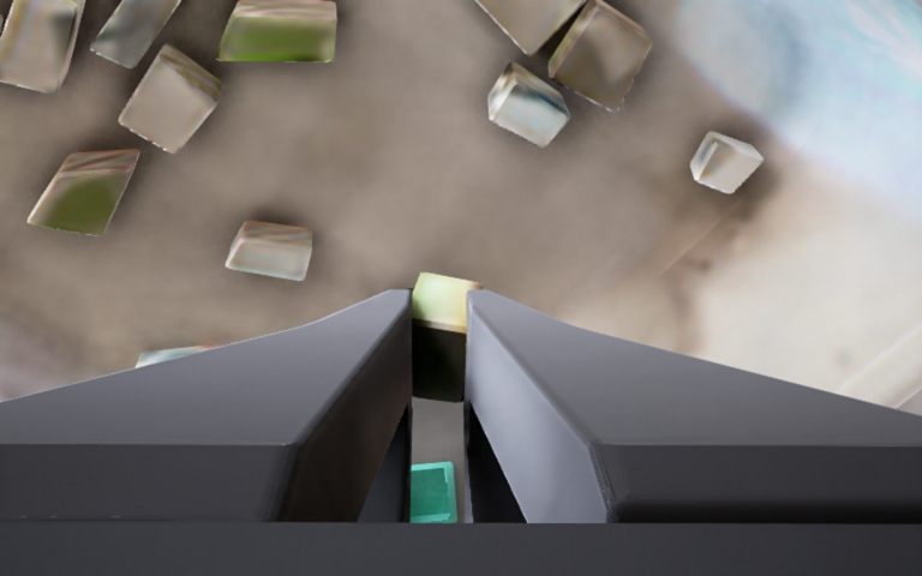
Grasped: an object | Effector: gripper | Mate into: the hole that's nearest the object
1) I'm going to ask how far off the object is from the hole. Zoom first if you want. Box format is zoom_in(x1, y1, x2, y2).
zoom_in(240, 126, 690, 576)
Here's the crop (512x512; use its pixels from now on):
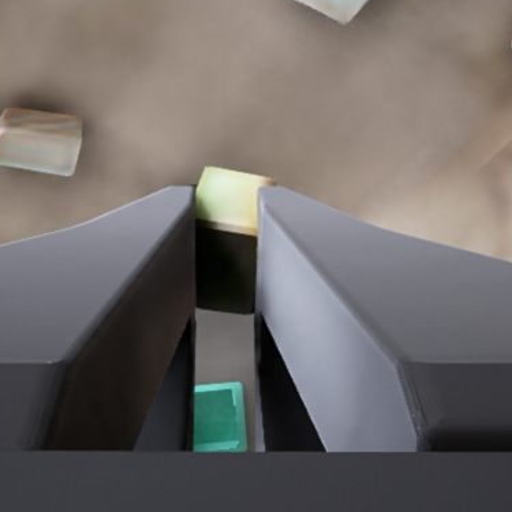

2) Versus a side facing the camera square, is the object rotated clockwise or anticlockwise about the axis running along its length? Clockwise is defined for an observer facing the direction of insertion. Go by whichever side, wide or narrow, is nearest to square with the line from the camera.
Clockwise

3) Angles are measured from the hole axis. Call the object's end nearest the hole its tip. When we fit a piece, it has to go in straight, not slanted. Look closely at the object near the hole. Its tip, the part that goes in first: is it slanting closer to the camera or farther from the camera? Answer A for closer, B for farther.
B

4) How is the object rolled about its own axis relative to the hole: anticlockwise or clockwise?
Clockwise

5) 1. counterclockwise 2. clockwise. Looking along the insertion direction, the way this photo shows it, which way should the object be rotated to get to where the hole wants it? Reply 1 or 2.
1

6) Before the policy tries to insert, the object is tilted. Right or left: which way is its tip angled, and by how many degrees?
Left, 5 degrees

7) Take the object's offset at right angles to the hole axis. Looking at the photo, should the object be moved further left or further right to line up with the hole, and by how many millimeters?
Further left, 5.2 mm

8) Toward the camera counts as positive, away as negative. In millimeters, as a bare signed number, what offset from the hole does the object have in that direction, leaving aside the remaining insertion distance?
-5.5

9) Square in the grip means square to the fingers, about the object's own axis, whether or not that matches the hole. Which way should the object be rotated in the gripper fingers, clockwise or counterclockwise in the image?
Counterclockwise

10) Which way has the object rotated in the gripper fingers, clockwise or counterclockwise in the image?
Clockwise

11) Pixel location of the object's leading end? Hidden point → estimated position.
(230, 285)

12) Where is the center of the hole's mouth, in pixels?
(198, 421)

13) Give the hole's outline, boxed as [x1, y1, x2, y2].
[159, 387, 238, 456]

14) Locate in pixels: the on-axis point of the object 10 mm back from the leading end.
(231, 216)

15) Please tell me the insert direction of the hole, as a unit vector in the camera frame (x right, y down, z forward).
[0.09, 0.83, 0.56]

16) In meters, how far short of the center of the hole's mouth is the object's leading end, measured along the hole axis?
0.0125 m

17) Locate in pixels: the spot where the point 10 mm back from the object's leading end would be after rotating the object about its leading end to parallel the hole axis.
(221, 204)

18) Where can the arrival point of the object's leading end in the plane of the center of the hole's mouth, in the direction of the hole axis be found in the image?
(242, 377)

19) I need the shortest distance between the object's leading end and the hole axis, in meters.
0.0076 m
